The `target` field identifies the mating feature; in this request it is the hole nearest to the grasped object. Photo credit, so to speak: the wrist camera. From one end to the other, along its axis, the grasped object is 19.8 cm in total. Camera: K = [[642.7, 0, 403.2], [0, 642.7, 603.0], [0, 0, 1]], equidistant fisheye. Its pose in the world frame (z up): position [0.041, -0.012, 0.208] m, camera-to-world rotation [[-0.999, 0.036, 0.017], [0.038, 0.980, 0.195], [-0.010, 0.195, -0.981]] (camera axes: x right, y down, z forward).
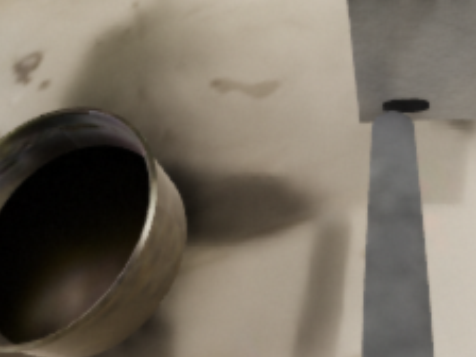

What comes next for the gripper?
Swing the grasped object's tail end 2° to the near side, pivoting on its leading end. Move the grasped object 3.8 mm right and 2.7 mm to the near side. Then guide it straight in.
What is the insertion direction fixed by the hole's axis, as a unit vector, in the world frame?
[0.00, -0.91, -0.42]
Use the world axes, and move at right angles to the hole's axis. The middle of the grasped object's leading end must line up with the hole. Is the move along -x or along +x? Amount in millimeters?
3.7 mm -x
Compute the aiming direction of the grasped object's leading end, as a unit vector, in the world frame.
[-0.01, -0.93, -0.38]
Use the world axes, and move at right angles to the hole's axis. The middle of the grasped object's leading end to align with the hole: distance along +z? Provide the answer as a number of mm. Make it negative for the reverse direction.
2.5
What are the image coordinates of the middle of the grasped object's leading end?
x=392, y=115
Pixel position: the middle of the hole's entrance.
x=406, y=105
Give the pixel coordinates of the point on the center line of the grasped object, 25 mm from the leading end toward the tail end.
x=394, y=169
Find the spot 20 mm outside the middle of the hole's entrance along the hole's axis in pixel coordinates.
x=408, y=144
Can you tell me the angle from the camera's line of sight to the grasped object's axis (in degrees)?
35
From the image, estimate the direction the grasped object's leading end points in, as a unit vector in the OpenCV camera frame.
[-0.02, -0.98, 0.19]
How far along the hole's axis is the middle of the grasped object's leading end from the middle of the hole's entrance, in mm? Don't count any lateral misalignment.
1.0 mm
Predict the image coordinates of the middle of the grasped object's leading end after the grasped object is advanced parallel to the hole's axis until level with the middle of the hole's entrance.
x=392, y=113
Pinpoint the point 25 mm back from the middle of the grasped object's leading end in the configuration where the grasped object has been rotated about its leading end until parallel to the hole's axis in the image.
x=394, y=166
